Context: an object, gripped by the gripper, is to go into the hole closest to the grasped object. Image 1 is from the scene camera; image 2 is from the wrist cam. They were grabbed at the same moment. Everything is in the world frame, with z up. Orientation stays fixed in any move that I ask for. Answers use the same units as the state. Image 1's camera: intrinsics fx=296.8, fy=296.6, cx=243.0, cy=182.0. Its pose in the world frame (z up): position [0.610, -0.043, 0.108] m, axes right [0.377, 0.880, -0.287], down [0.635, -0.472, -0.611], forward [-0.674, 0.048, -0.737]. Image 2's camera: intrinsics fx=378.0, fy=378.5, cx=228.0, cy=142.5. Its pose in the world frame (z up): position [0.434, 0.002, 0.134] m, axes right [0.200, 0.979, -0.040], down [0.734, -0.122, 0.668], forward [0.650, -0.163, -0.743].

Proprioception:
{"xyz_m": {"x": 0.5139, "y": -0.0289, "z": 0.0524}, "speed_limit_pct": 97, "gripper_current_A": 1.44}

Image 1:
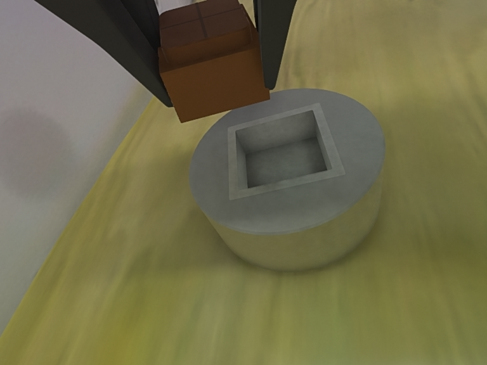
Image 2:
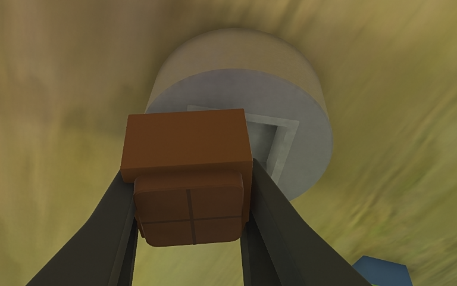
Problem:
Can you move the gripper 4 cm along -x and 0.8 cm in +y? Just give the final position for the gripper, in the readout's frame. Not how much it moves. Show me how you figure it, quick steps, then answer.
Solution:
Now at {"x": 0.5139, "y": -0.0289, "z": 0.0524}
Move by {"x": -0.0400, "y": 0.0080, "z": 0.0000}
x: 0.5139 - 0.0400 = 0.4739
y: -0.0289 + 0.0080 = -0.0209
z: 0.0524 + 0.0000 = 0.0524
Answer: {"x": 0.4739, "y": -0.0209, "z": 0.0524}
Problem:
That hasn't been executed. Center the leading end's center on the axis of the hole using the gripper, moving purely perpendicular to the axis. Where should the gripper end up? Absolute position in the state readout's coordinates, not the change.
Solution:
{"x": 0.5366, "y": -0.0201, "z": 0.0524}
